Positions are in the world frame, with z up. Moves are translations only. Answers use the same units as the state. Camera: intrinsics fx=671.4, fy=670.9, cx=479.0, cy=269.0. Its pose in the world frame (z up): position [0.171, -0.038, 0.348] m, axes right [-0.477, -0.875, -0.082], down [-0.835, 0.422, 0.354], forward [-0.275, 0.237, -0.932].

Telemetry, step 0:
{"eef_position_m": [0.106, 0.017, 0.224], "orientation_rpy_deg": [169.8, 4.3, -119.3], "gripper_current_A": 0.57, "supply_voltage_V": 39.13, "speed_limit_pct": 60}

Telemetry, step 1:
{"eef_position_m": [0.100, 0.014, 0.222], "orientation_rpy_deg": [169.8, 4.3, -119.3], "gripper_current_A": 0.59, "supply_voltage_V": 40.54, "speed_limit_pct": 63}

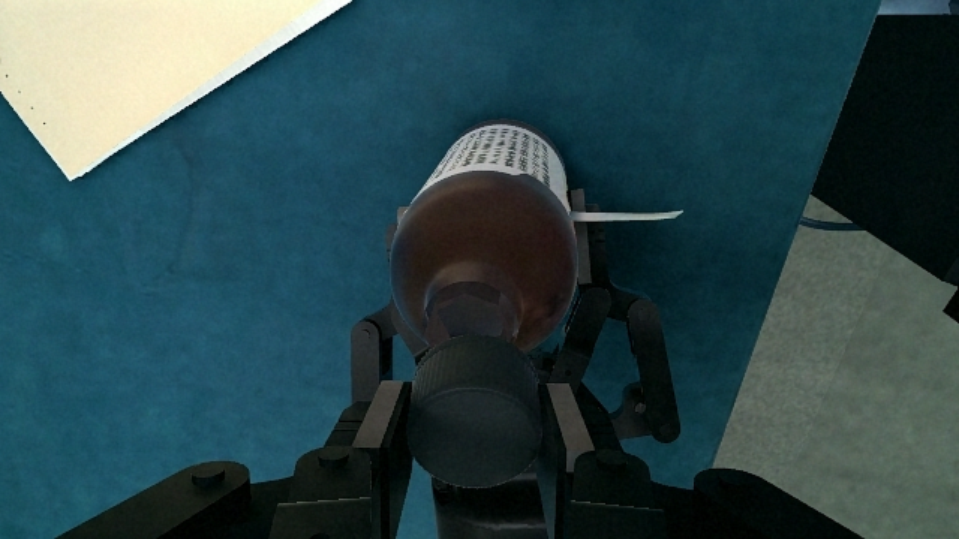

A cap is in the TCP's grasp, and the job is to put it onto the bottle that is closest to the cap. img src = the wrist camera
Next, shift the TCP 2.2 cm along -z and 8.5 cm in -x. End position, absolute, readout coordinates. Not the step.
[0.015, 0.014, 0.200]
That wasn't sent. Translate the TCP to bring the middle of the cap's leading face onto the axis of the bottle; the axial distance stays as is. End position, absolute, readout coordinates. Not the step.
[0.103, 0.017, 0.222]
